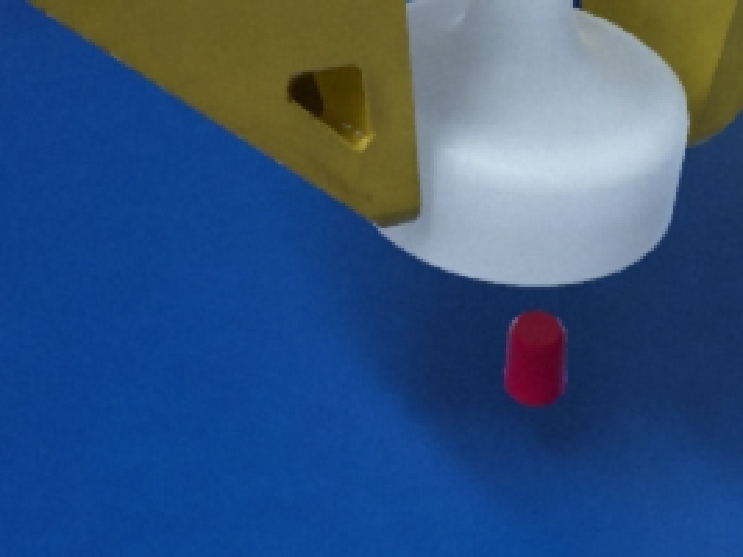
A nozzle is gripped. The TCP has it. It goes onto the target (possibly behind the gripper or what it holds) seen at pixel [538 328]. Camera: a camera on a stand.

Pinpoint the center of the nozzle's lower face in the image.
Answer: [517, 184]
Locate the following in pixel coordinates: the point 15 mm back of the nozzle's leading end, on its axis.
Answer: [522, 27]
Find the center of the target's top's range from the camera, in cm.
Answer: 10.6 cm
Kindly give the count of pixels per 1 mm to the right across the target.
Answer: 8.1
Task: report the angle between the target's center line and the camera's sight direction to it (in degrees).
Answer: 42°
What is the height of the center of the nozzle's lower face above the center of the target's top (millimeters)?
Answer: 20.8 mm
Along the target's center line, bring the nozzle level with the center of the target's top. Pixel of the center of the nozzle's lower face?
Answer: [514, 325]
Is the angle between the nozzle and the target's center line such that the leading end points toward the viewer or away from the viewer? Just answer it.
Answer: toward
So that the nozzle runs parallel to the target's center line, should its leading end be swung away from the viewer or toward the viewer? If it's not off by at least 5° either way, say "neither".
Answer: away
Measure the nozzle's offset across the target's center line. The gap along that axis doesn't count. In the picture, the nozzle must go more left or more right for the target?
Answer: More right
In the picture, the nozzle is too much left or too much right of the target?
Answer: Too much left
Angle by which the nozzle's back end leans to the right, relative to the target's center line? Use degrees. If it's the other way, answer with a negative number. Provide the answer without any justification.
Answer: 0
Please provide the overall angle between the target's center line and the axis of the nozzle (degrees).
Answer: 6°
